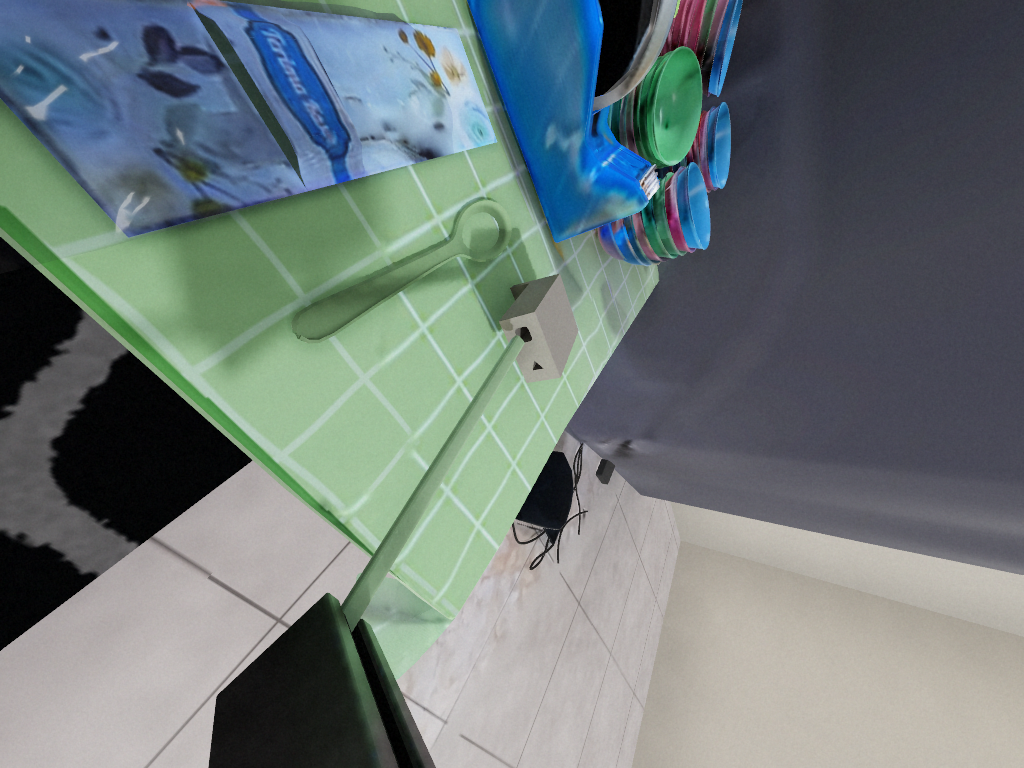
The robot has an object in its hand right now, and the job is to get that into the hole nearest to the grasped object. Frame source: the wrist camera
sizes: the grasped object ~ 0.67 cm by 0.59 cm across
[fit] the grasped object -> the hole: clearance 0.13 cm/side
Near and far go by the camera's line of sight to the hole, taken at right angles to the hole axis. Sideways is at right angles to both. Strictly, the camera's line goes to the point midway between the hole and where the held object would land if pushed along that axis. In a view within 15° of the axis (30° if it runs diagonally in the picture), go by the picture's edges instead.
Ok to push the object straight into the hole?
No. Roll the object 21° clockwise, as seen from its rear end. Then push it straight in.

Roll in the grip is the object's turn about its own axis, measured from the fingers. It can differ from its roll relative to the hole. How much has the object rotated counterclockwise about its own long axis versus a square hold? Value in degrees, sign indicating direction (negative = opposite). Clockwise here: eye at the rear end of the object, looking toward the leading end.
21

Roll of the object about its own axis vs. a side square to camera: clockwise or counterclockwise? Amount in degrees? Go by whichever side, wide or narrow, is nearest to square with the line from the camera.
clockwise, 19°

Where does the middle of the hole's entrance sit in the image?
(523, 334)

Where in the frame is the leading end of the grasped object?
(518, 340)

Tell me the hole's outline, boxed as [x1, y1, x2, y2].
[514, 326, 531, 342]

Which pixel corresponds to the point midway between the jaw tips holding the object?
(303, 659)

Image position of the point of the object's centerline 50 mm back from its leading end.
(483, 397)

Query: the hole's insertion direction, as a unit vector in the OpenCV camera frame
[0.33, -0.58, 0.74]

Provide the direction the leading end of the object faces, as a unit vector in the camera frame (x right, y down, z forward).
[0.31, -0.58, 0.75]

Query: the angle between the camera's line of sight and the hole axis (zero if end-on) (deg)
34°

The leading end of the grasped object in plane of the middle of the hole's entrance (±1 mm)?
no

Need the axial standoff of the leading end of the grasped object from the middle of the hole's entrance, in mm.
8 mm

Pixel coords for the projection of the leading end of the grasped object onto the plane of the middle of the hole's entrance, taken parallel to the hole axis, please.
(522, 333)

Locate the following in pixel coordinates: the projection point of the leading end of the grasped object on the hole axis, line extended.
(519, 341)

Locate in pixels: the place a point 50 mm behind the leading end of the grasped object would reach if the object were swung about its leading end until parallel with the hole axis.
(481, 397)
